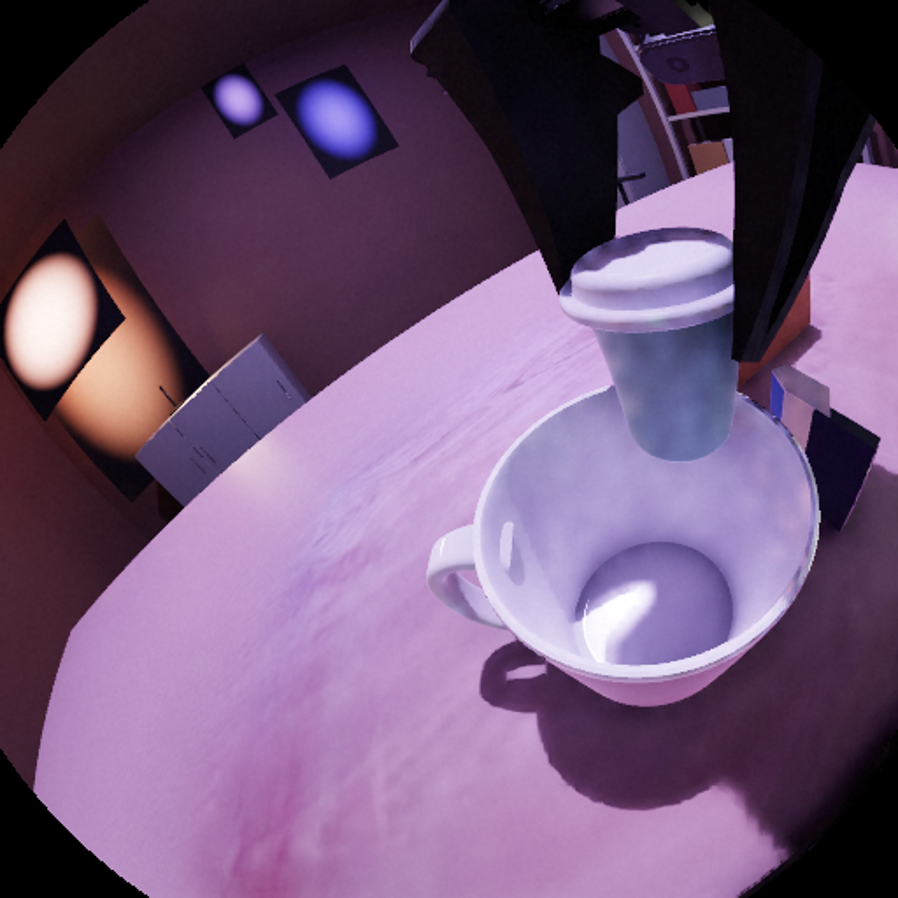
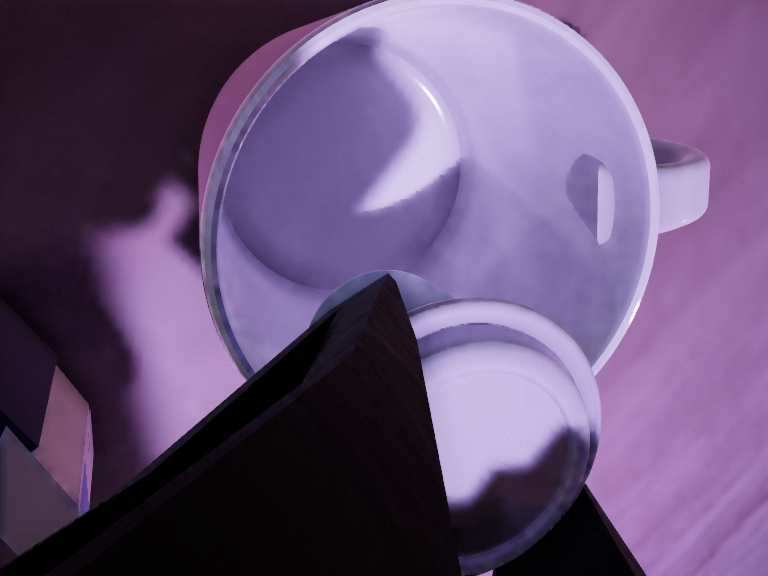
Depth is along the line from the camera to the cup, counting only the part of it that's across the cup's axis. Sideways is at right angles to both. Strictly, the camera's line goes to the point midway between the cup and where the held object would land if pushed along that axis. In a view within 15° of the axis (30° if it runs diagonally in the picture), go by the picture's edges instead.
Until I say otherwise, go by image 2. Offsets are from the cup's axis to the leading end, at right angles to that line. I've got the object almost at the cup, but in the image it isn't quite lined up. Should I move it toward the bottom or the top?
top

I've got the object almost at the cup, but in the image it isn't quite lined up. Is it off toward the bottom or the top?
bottom

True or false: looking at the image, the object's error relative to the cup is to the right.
False
